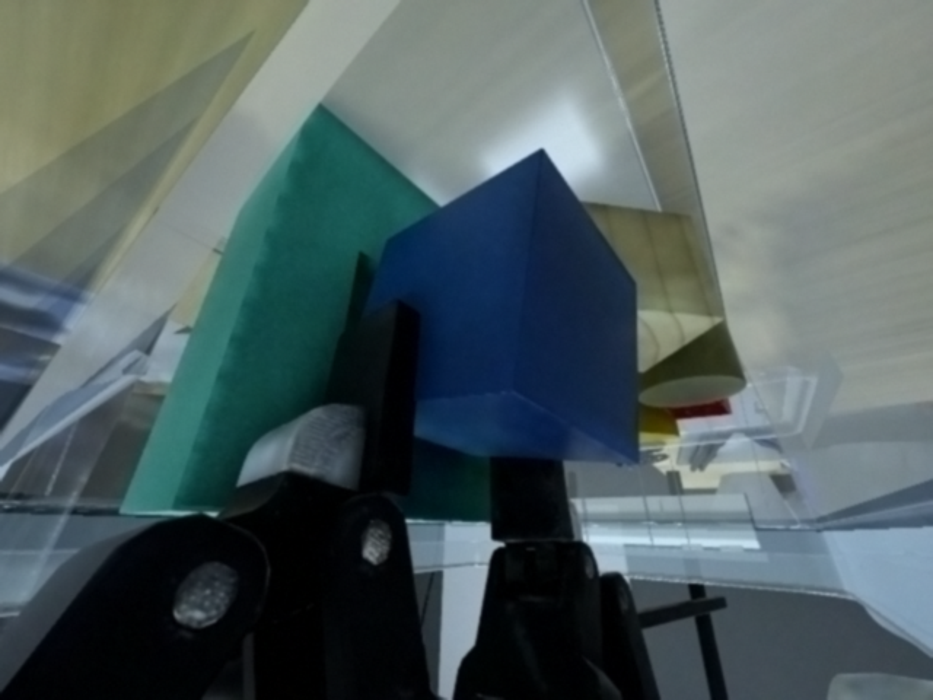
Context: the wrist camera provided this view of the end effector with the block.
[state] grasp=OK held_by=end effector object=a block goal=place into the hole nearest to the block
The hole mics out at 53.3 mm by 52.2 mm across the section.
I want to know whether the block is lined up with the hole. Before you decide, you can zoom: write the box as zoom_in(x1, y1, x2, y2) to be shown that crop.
zoom_in(280, 210, 710, 640)
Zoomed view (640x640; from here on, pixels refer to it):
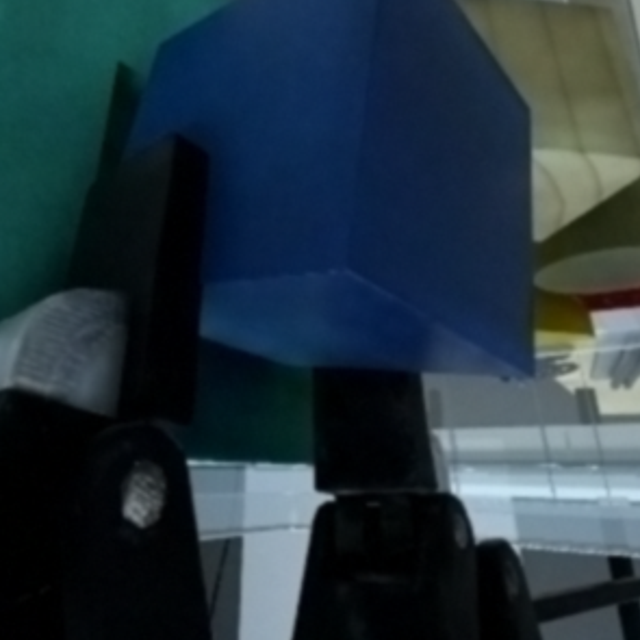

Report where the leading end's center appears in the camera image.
(226, 213)

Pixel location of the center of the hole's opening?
(206, 219)

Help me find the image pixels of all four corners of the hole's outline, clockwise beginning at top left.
(118, 60), (287, 164), (285, 363), (70, 313)

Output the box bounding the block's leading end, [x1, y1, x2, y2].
[76, 43, 319, 365]

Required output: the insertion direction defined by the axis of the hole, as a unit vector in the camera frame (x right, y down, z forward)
[-0.75, 0.28, 0.59]

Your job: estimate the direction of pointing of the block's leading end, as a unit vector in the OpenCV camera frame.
[-0.74, 0.15, 0.66]

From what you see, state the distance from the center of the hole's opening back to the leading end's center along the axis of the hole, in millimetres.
6.3 mm

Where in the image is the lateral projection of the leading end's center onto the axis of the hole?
(226, 211)

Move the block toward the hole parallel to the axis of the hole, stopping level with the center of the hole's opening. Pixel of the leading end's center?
(206, 221)

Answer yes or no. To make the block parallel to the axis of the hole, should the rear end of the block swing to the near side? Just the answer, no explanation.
no

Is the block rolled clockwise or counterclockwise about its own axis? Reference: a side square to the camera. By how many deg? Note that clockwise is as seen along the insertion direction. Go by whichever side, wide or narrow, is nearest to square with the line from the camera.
clockwise, 32°

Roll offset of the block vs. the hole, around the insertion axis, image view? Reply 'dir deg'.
cw 4

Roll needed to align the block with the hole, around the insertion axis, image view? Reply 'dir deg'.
ccw 4
